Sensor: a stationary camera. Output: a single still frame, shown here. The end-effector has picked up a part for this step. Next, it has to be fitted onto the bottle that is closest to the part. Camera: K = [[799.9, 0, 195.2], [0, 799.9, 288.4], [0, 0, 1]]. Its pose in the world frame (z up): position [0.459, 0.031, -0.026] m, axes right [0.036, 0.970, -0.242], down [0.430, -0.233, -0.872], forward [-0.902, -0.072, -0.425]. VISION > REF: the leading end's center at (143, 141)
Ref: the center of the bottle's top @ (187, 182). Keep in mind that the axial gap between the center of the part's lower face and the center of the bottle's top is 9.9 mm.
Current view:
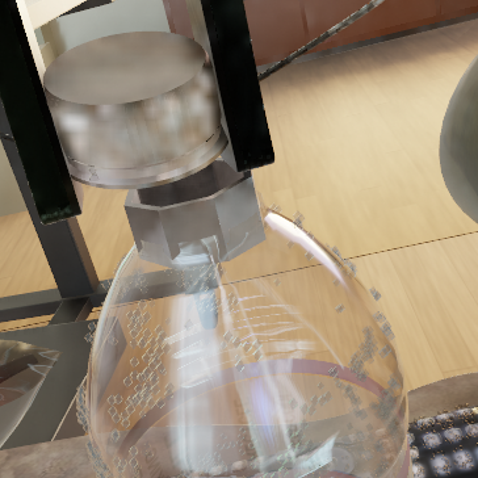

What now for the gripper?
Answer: Swing the part's top 5° left and 15° away from the camera, pivoting on its leading end. Shift the part 5.7 mm right and 2.3 mm away from the camera. Then slide it straight on.
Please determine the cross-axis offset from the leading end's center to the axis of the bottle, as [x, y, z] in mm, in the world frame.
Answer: [-2.7, 5.5, 0.0]
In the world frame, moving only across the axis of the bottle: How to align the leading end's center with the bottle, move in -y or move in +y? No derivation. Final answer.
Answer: +y
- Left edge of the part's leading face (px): (55, 158)
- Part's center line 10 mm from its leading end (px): (133, 88)
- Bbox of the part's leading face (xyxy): [56, 99, 230, 191]
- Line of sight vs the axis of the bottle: 72°
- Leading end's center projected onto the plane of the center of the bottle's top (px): (158, 194)
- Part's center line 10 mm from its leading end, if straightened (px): (126, 84)
